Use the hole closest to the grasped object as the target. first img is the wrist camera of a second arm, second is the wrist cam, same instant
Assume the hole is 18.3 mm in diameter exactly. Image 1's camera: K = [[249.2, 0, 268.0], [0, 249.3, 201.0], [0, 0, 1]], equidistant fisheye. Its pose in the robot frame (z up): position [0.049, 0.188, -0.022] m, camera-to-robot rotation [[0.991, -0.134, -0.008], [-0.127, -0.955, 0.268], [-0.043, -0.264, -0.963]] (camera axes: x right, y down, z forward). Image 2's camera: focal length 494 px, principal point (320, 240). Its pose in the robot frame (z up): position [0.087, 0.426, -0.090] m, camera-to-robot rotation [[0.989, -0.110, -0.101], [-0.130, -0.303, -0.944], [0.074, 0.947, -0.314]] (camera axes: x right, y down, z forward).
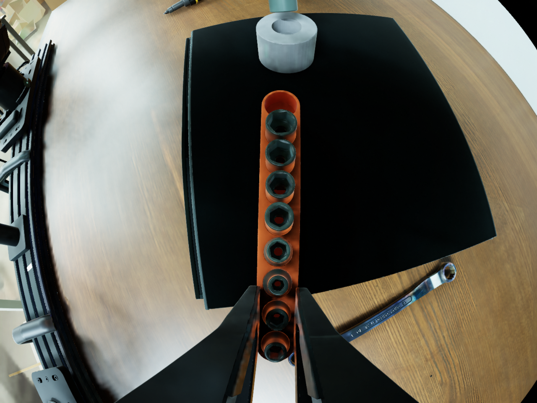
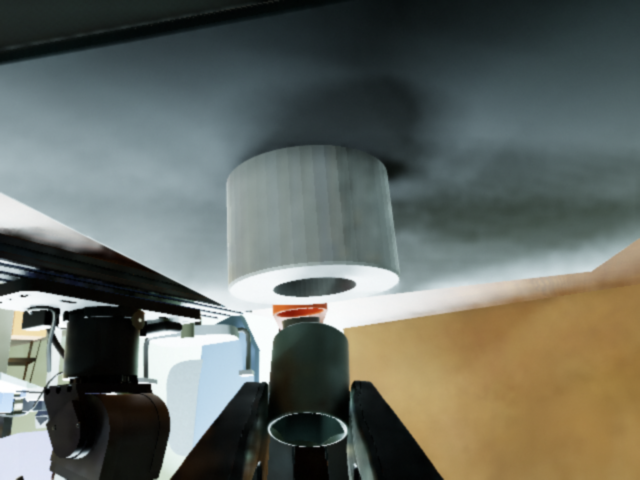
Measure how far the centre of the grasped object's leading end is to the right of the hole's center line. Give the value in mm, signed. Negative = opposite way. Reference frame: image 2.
-2
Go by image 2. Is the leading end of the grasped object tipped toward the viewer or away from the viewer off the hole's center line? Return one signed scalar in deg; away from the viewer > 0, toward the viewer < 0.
26
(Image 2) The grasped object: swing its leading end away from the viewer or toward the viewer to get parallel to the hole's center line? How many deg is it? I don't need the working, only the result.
toward, 26 degrees
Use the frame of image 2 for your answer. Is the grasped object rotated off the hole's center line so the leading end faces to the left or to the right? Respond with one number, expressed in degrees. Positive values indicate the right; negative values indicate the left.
5
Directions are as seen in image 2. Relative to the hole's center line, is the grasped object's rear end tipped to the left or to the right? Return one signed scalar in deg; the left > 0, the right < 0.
5
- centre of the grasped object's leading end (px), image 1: (283, 11)
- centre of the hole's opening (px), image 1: (286, 26)
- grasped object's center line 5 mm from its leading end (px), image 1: (283, 3)
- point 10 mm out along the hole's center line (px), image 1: (286, 13)
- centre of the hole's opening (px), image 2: (314, 287)
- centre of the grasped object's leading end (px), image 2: (310, 342)
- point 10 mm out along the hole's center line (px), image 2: (318, 333)
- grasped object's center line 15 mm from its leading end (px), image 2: (308, 409)
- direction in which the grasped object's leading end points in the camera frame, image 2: [0.01, -0.71, 0.70]
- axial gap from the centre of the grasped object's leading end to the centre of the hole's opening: 12 mm
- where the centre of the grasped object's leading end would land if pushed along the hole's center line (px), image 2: (307, 289)
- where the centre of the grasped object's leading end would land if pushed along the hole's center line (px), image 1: (283, 26)
